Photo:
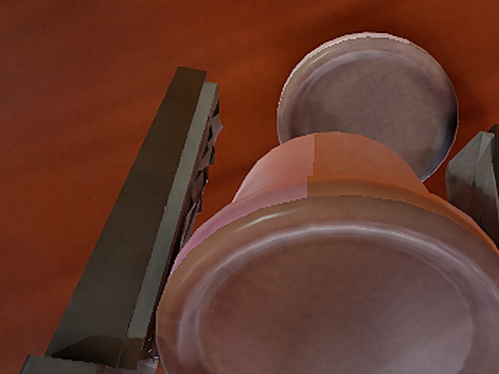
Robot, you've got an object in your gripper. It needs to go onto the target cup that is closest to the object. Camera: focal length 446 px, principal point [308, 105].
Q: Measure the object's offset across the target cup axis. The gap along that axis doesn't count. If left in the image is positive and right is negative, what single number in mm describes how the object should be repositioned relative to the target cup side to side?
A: -9.0 mm

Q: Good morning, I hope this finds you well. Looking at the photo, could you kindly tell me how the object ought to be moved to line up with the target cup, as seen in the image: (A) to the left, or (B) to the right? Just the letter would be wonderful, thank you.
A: B
